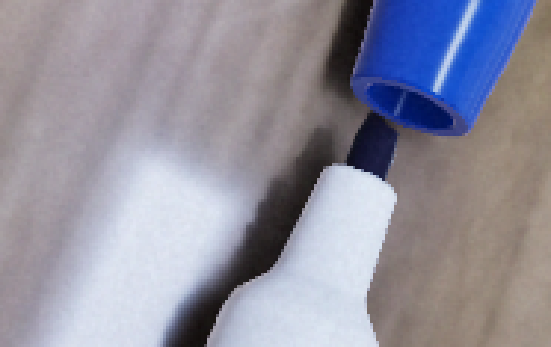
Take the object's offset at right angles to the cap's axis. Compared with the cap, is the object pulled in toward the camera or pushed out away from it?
Pulled in
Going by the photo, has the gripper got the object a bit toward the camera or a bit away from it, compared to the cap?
A bit toward the camera, 3.7 mm.
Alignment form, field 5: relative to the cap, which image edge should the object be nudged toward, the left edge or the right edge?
Right edge
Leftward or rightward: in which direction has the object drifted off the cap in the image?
Leftward
